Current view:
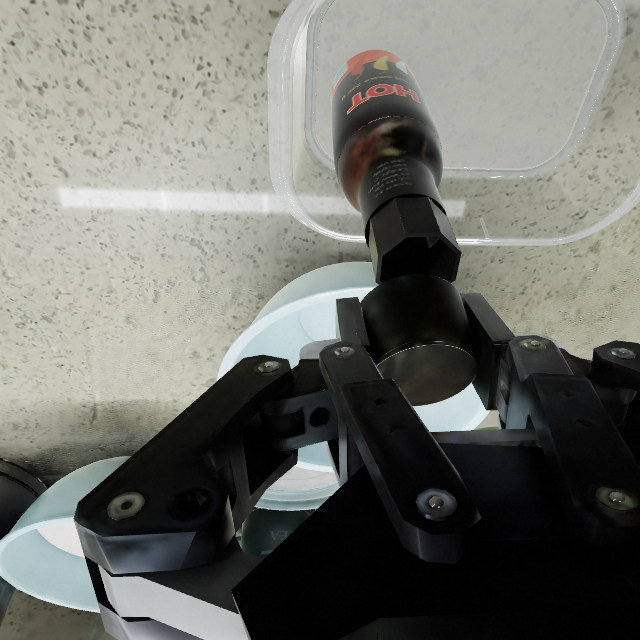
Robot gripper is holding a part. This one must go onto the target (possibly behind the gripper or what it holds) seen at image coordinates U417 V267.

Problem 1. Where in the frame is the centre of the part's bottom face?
(407, 311)

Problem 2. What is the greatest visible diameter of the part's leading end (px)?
107 px

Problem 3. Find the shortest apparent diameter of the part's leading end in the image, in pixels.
69 px

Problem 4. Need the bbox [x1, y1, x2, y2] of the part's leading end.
[355, 273, 461, 344]

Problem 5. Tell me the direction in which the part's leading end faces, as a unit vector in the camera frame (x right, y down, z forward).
[-0.05, -0.75, 0.66]

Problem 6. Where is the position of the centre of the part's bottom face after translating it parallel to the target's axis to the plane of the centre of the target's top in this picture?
(402, 288)

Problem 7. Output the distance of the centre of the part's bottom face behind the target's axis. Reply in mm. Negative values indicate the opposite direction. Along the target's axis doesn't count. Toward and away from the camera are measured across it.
7

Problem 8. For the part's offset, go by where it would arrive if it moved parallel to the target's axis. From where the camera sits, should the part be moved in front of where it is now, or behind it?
in front

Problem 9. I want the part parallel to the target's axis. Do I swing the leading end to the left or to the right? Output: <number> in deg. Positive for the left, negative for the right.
1

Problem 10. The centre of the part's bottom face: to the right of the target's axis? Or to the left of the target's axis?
left

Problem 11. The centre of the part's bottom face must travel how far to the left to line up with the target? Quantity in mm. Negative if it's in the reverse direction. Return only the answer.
-7

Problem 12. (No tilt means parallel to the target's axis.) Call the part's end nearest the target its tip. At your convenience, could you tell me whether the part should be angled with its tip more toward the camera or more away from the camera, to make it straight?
Away
